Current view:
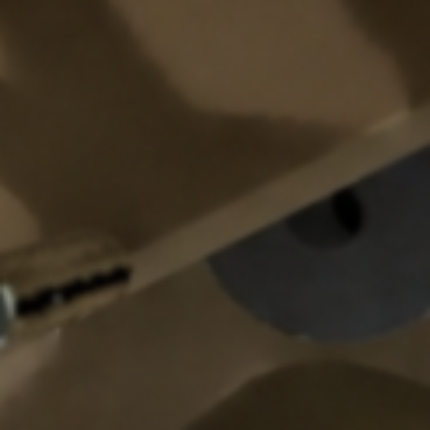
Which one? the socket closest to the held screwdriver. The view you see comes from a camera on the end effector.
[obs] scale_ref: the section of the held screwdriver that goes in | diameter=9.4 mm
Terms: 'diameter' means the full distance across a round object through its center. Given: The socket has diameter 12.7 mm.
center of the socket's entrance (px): [322, 214]
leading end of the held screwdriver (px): [125, 256]
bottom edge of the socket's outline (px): [323, 250]
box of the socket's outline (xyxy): [284, 178, 362, 250]
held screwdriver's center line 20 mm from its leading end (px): [64, 276]
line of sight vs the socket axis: 14.8 degrees
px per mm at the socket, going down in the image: 5.7

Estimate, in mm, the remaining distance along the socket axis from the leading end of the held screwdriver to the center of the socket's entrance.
Hard to tell when looking along the axis: roughly 76 to 106 mm. A look from the side would settle it.
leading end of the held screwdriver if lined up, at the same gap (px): [113, 259]
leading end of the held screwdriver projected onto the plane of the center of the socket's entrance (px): [331, 212]

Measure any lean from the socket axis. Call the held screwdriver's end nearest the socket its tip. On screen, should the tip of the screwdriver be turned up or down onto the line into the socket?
down

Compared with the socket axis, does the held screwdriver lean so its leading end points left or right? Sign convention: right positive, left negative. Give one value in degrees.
-1.5

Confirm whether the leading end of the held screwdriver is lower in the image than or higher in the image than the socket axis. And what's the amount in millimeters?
0 mm

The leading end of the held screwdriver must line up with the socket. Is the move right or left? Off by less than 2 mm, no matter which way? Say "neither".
neither
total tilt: 2.5 degrees
